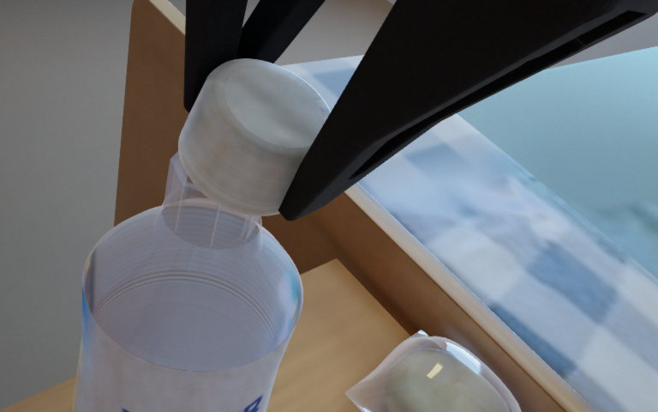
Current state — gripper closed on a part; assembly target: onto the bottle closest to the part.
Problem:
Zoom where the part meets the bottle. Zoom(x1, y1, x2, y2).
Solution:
zoom(30, 40, 340, 350)
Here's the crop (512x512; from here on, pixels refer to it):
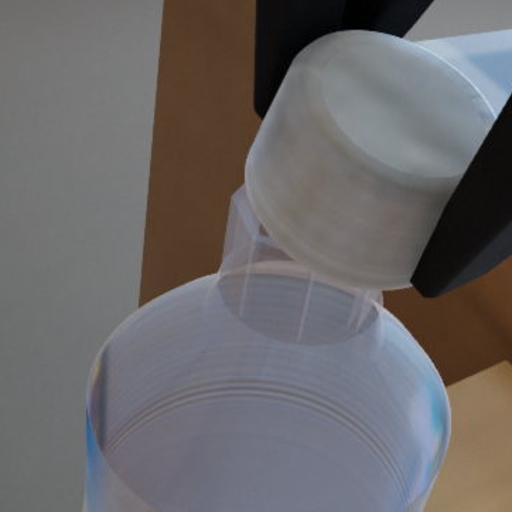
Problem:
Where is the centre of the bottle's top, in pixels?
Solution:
(316, 210)
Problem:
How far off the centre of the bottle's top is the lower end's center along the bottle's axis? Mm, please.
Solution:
9 mm
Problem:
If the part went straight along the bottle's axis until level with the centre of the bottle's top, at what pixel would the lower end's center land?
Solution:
(337, 256)
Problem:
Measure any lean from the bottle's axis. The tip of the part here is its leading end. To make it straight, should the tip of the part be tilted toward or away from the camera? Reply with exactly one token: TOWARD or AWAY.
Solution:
TOWARD
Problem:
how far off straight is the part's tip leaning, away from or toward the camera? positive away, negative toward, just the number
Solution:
+9°
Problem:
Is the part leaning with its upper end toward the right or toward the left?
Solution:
Its upper end is leaning toward the right.
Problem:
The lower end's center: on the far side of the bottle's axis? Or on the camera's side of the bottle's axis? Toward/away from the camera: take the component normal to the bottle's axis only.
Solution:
camera's side
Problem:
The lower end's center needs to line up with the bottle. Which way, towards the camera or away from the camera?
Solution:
away
